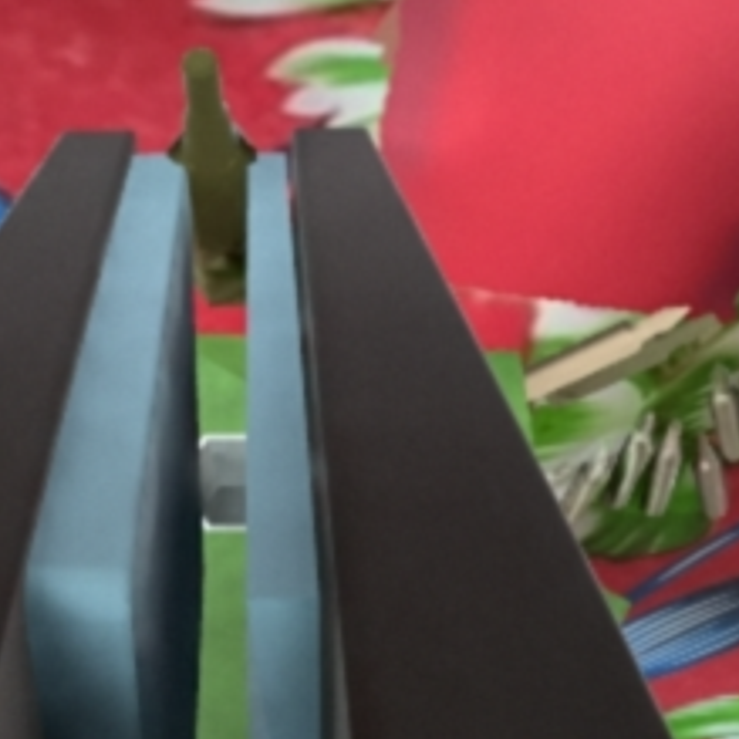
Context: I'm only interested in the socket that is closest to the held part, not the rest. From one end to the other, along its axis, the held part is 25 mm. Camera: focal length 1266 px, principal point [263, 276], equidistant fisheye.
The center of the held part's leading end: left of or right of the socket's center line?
Right
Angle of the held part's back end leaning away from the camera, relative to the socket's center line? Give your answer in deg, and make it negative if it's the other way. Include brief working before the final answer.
If it were straight, the held part would be seen about 26° from end-on
It's seen about 25° from end-on
Its back end leans 26 - 25 = 1° toward the camera, so its leading end points away from the camera
Answer: -1
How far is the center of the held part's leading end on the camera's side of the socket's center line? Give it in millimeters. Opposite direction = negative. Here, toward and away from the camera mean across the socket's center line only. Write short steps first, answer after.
Leading end at [228, 282], socket at [238, 482]
Gap along the axis ≈ 33.5 mm
Pushed straight in, it lands at [251, 443]
Its miss has a component of 35.7 px away from the camera
Scale that way ≈ 10.78 px/mm
Offset = 35.7 / 10.78 = 3.3 mm
Answer: -3.3
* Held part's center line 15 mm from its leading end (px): [213, 165]
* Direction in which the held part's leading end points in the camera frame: [0.03, 0.42, 0.90]
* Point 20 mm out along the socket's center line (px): [224, 405]
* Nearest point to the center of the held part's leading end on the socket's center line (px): [210, 333]
